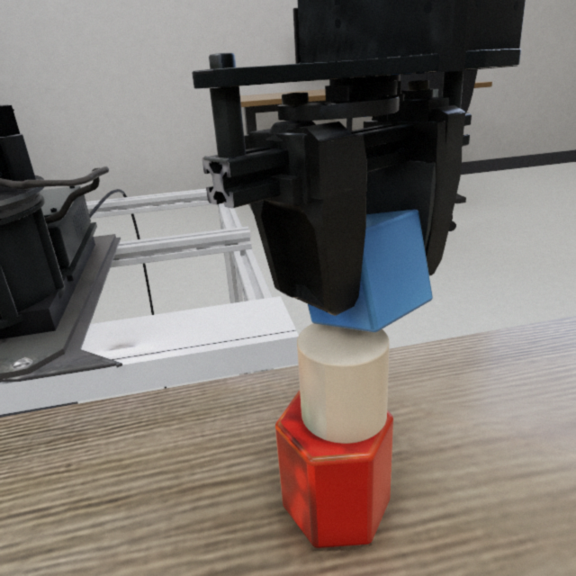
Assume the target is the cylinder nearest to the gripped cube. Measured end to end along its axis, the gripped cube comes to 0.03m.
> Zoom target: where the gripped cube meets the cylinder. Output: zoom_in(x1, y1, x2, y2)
zoom_in(270, 220, 490, 440)
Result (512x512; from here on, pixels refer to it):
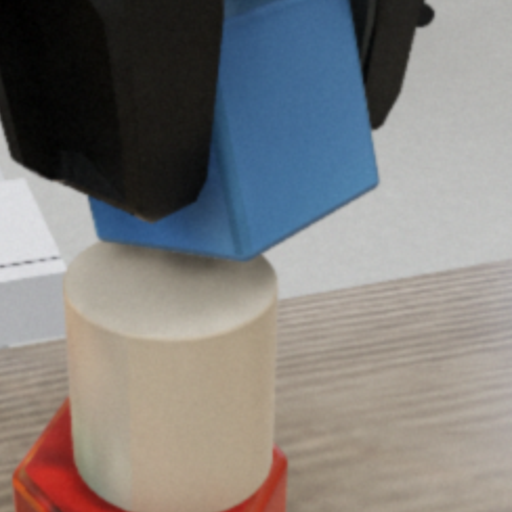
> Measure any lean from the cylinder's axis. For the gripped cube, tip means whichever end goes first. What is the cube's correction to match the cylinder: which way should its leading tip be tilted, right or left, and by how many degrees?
Left, 11 degrees
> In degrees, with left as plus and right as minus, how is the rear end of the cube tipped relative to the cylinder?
+11°
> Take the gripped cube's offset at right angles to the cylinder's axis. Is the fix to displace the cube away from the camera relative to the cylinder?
No
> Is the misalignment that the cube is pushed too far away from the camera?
Yes
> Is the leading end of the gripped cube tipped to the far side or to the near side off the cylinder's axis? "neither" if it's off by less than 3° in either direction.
Near side
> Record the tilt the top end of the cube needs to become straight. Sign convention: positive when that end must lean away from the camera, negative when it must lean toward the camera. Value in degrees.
-10°
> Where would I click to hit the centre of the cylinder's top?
(169, 276)
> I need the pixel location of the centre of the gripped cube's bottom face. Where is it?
(236, 215)
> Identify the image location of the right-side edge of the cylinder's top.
(279, 277)
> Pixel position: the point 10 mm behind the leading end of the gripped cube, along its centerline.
(223, 147)
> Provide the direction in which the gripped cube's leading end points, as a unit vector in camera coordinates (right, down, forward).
[0.23, 0.95, 0.23]
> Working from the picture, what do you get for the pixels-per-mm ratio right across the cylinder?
7.5
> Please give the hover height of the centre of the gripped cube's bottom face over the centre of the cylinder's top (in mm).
4
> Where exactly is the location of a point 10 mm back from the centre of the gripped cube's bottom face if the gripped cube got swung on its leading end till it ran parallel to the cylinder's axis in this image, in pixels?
(237, 150)
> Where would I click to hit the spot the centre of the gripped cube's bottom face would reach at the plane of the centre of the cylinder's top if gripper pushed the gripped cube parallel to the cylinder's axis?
(236, 241)
